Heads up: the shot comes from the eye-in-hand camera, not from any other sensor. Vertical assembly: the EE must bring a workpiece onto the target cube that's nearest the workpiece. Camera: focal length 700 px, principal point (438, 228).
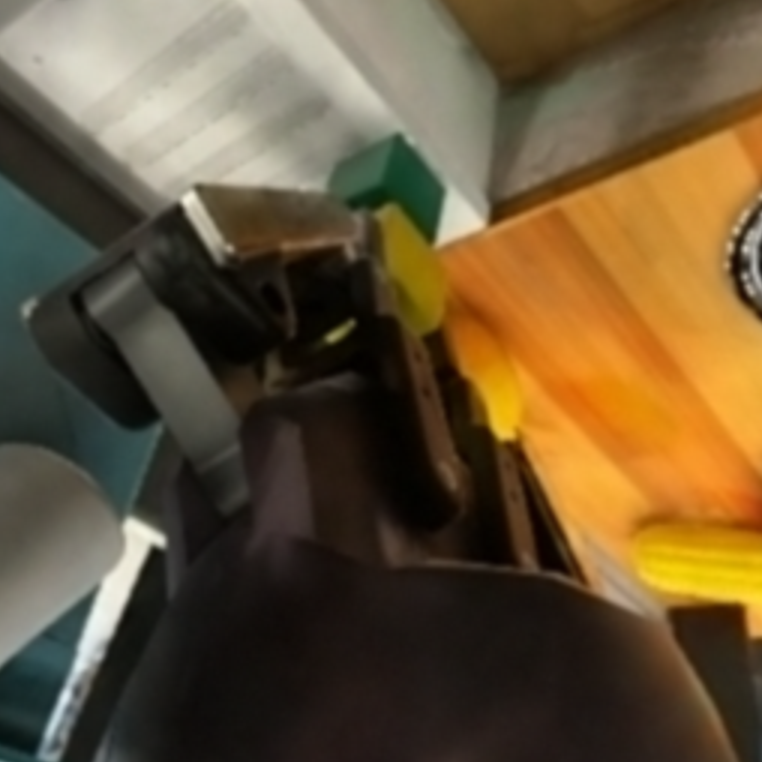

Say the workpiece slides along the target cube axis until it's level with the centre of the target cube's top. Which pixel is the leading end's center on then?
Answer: (390, 232)

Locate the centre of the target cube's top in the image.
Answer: (373, 233)

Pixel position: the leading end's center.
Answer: (383, 256)

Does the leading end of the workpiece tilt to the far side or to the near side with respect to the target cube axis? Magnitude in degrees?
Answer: far side, 13°

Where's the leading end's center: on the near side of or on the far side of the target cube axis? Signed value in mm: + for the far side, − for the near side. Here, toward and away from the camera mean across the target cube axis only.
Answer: -2.7

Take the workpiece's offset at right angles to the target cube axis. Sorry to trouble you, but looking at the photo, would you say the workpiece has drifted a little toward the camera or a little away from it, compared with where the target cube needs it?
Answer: toward

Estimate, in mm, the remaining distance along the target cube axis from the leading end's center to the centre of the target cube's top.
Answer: 10.8 mm

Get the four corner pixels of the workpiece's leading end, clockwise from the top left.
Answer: (315, 243), (395, 198), (450, 270), (372, 309)
